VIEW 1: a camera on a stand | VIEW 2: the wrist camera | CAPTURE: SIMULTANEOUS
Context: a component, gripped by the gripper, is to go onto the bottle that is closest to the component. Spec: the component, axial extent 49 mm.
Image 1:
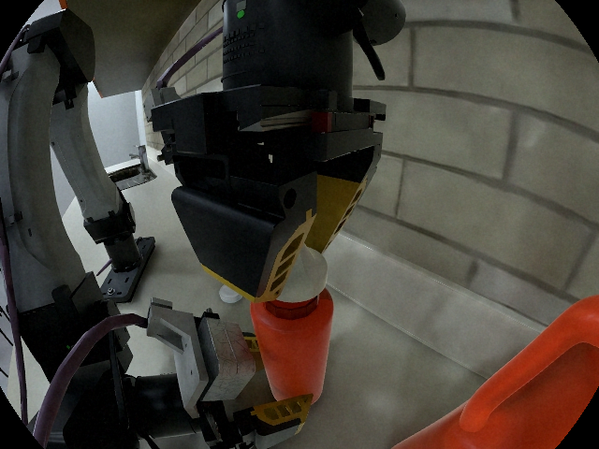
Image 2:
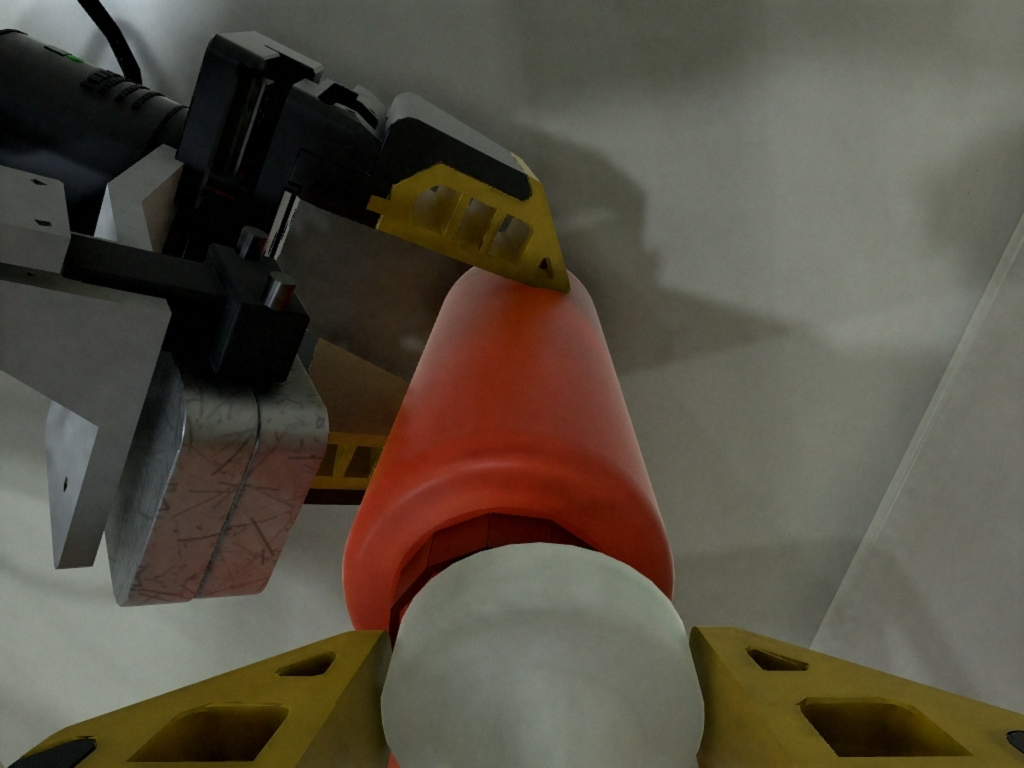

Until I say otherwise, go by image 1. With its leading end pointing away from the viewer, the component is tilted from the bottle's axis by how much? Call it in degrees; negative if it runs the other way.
2
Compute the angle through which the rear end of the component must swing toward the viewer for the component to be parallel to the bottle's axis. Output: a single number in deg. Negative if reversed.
-2
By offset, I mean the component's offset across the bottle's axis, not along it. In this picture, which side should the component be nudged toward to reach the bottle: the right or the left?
It should be nudged toward the left.
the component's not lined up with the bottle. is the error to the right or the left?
to the right
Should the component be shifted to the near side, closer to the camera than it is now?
Yes
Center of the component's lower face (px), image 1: [293, 279]
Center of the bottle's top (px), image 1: [290, 289]
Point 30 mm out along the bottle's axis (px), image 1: [289, 247]
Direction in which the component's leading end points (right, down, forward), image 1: [0.02, 0.87, 0.48]
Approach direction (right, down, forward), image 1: [0.01, 0.89, 0.46]
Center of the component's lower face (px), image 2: [541, 657]
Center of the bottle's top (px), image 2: [504, 648]
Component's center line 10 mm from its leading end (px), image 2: [540, 717]
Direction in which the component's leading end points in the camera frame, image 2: [0.05, -0.39, 0.92]
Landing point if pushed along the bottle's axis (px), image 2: [540, 640]
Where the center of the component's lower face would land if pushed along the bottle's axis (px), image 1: [293, 283]
